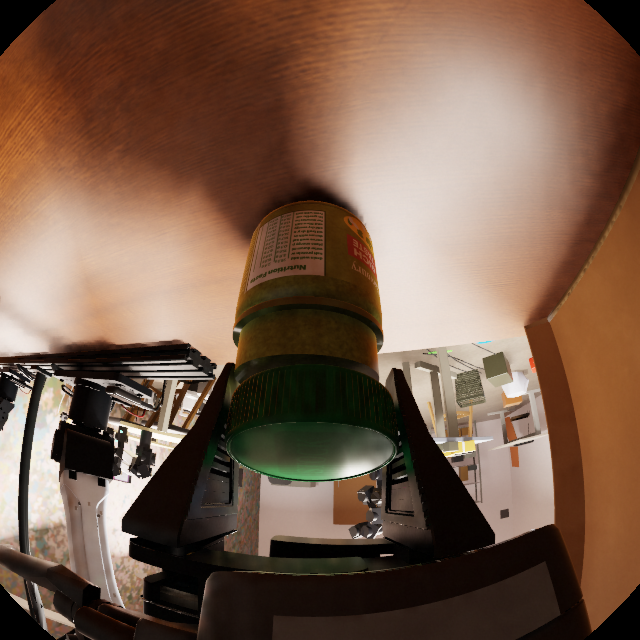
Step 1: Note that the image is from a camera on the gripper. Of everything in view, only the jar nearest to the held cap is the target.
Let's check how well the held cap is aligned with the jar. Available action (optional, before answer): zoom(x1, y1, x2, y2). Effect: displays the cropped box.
zoom(150, 300, 460, 610)
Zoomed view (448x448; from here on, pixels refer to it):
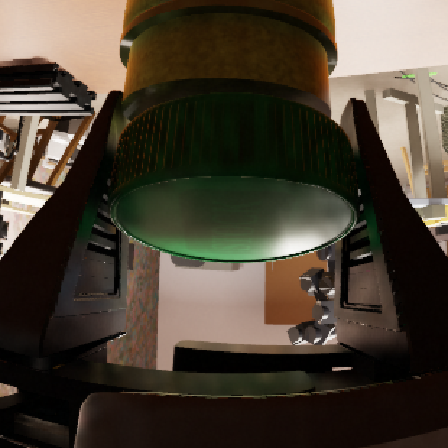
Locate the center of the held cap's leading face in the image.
(234, 165)
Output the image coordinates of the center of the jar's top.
(226, 120)
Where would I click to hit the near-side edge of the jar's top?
(226, 78)
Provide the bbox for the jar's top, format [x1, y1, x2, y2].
[120, 79, 332, 146]
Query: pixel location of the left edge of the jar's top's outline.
(123, 115)
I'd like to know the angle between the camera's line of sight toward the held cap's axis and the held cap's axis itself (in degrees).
60.8°
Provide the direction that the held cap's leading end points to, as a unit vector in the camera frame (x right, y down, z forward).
[0.00, -0.67, 0.75]
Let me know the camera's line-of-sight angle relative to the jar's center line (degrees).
72.3°
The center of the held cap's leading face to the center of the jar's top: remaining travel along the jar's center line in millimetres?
12 mm
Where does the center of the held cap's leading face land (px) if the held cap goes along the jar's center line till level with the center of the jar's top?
(235, 125)
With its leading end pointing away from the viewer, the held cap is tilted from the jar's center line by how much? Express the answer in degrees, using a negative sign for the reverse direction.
+17.7
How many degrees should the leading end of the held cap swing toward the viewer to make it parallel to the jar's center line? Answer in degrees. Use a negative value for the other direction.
+17.7
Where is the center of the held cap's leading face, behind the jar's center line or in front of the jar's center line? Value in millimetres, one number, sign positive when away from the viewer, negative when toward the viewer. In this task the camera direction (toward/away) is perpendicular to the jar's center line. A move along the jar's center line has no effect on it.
+5
